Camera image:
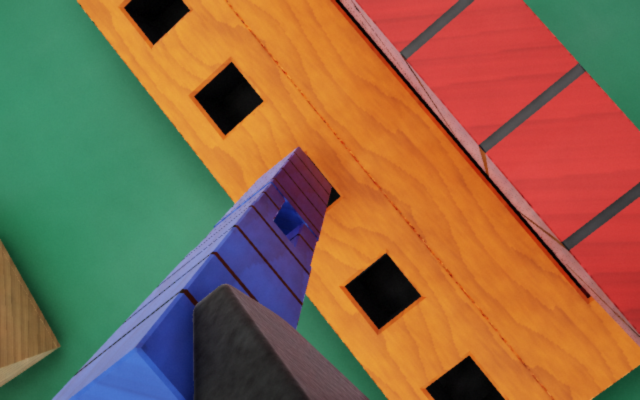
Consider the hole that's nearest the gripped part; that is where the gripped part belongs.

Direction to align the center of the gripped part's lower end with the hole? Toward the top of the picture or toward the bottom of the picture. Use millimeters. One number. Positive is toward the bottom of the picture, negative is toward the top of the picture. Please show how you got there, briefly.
Leading end at (295, 182), hole at (302, 192)
Gap along the axis ≈ 16.1 mm
Pushed straight in, it lands at (310, 183)
Its miss has a component of 9.3 px toward the top of the picture
Scale that way ≈ 3.49 px/mm
Offset = 9.3 / 3.49 = 2.7 mm
Answer: +2.7
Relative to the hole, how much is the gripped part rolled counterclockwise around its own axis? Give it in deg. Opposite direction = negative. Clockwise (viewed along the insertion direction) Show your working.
Across its leading end, its midline runs from (278, 162) to (312, 203)
Matched to the hole, that would run from (277, 162) to (312, 202)
So it's rolled about 2° clockwise
Answer: -2
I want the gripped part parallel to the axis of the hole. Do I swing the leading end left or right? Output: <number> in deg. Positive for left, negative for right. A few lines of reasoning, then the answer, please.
Leading end at (295, 182)
50 mm back along its center line: (272, 221)
If it were straight, that would be at (228, 180)
The difference has a component of 41.5 px right
At about 4.82 px/mm, that's 41.5 / 4.82 = 8.6 mm
Its tail end leans asin(8.6 / 50) = 10° that way, so its leading end points left
Answer: -10
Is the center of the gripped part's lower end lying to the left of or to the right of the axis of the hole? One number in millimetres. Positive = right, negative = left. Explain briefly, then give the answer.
Leading end at (295, 182), hole at (302, 192)
Gap along the axis ≈ 16.1 mm
Pushed straight in, it lands at (310, 183)
Its miss has a component of 7.4 px right
Scale that way ≈ 3.38 px/mm
Offset = 7.4 / 3.38 = 2.2 mm
Answer: +2.2
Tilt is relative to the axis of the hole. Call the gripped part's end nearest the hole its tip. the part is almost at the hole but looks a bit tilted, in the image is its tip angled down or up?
its tip is angled up.
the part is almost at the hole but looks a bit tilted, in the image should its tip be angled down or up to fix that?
its tip should be angled down.
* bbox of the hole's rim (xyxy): [264, 152, 342, 232]
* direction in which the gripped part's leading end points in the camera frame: [0.06, -0.18, 0.98]
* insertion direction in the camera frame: [0.23, -0.01, 0.97]
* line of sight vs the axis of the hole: 15°
